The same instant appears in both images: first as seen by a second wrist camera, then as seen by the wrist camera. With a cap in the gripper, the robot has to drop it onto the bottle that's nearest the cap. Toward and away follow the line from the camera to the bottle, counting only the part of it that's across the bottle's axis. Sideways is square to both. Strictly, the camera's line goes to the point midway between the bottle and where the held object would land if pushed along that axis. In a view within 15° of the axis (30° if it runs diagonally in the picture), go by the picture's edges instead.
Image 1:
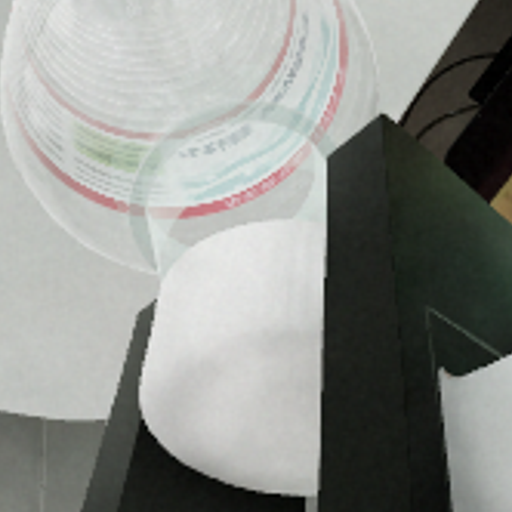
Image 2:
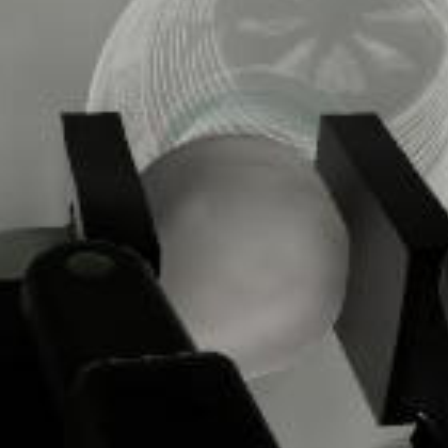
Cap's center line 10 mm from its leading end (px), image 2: (238,279)
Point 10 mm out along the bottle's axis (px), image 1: (261,253)
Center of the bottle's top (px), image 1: (242,206)
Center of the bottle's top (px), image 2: (250,192)
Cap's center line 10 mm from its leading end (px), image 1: (291,412)
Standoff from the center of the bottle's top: 22.1 mm
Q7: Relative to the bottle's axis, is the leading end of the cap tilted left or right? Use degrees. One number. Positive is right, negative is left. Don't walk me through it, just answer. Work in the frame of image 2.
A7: -21
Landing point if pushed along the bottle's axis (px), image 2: (246,190)
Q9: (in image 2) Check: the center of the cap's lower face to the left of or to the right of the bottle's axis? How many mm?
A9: Left, 0.7 mm
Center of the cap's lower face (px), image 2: (223,240)
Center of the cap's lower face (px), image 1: (295,320)
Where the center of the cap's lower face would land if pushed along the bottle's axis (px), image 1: (246,203)
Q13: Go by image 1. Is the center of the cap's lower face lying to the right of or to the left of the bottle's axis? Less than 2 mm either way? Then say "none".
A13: none
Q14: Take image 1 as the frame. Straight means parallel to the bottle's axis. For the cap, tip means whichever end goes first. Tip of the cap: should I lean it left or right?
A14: Left.
